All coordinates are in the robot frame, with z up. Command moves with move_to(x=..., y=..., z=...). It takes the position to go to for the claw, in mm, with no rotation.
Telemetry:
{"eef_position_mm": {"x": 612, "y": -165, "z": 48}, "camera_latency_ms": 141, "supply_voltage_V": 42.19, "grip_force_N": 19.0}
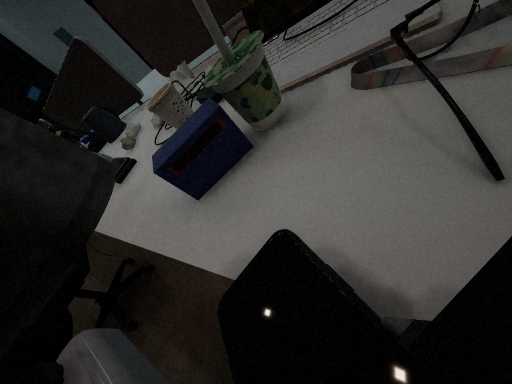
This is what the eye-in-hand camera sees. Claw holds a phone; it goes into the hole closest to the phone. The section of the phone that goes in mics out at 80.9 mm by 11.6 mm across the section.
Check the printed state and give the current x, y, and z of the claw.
{"x": 612, "y": -165, "z": 48}
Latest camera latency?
141 ms
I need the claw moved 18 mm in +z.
move_to(x=612, y=-165, z=66)
